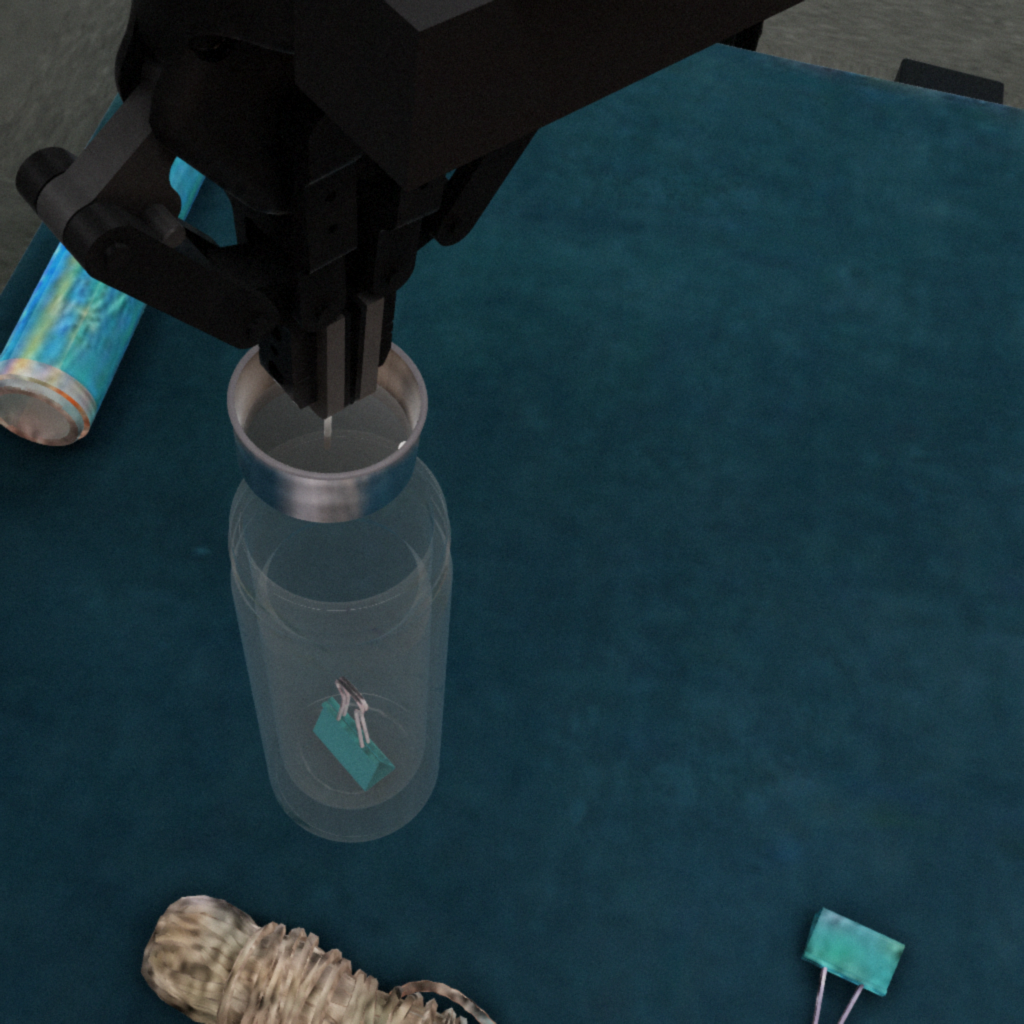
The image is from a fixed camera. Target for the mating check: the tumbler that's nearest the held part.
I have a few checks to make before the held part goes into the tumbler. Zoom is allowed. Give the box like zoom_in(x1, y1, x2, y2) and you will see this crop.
zoom_in(120, 310, 550, 740)
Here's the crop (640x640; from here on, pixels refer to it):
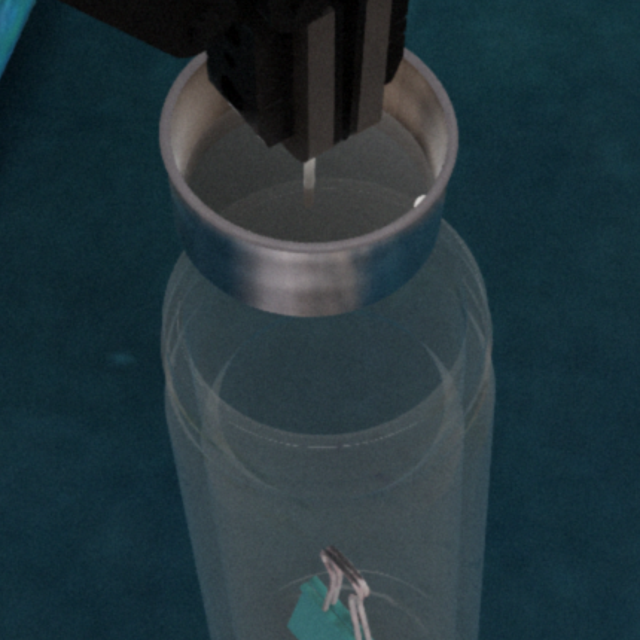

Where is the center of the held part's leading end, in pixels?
[308, 206]

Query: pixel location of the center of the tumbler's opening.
[326, 307]

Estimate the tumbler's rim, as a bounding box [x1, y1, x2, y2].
[181, 189, 468, 433]

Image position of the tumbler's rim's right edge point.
[469, 298]

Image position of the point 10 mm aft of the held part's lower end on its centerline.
[309, 172]

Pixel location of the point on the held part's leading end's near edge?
[315, 317]

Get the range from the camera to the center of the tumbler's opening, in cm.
40.4 cm

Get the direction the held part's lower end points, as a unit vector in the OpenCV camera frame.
[-0.12, 0.56, 0.82]

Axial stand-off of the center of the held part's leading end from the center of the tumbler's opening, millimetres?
30.1 mm

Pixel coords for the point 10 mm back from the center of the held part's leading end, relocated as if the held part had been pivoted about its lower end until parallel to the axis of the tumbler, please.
[306, 173]

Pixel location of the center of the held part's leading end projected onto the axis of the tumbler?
[320, 218]

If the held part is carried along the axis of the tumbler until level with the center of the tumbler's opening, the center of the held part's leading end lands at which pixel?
[314, 295]

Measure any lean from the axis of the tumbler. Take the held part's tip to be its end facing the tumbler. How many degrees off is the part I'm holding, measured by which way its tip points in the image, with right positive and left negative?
-3°

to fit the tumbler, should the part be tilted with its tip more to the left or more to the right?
right

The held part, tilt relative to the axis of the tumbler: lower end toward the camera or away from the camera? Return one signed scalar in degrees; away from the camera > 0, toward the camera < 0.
-2

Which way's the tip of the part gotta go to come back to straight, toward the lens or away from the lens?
Away

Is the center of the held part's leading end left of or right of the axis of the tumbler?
Left

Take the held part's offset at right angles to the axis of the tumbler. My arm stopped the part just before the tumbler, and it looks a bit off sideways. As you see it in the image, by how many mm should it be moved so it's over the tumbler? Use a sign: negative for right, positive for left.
-2.0 mm

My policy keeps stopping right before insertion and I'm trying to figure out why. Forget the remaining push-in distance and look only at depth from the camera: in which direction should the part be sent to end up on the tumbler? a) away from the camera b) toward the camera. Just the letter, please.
b

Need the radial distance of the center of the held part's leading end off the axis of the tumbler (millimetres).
3.5
